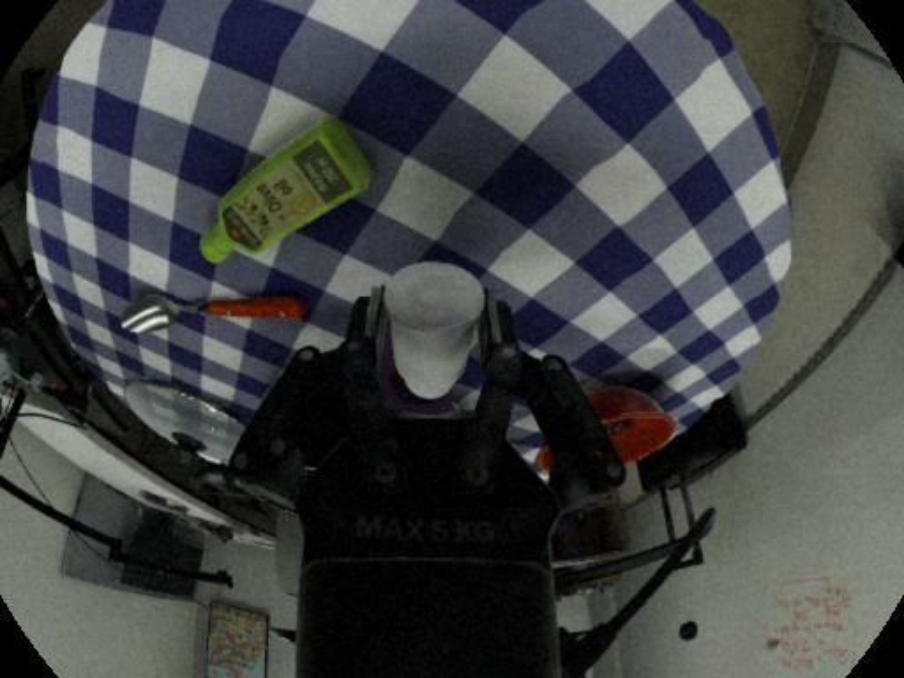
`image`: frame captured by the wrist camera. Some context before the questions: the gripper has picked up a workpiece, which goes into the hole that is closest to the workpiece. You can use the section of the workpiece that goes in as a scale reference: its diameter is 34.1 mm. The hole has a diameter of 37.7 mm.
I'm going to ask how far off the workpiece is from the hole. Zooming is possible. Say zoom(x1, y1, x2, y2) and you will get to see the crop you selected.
zoom(310, 260, 590, 540)
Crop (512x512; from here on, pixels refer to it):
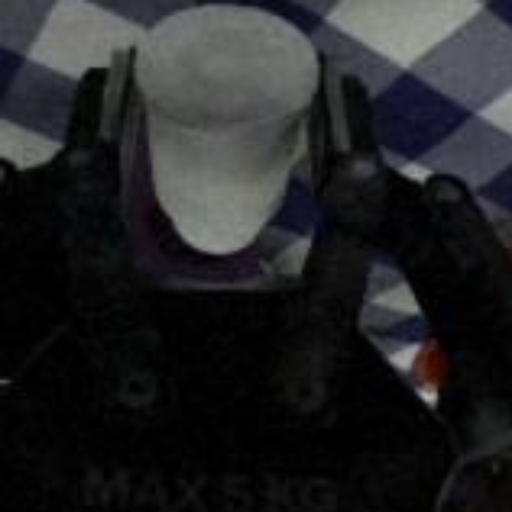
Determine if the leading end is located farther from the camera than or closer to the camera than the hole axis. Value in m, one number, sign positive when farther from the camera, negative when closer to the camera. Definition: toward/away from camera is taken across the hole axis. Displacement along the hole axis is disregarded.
-0.0203
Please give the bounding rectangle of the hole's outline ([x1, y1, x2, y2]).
[146, 183, 241, 264]
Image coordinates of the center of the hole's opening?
(193, 222)
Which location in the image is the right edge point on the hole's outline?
(239, 237)
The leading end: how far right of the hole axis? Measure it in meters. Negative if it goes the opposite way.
0.0077
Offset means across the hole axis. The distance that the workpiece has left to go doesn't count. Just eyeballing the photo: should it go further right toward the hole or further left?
It should go further left.
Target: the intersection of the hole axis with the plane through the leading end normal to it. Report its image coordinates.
(211, 166)
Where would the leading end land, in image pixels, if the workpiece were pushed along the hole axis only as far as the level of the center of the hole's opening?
(199, 271)
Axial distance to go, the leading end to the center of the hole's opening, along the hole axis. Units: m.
0.0365 m
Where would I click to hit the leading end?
(217, 219)
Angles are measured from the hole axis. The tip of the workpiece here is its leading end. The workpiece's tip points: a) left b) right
b
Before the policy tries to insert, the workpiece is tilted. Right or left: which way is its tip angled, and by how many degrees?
Right, 9 degrees
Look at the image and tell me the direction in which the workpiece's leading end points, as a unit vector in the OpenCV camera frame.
[-0.08, 0.65, 0.76]
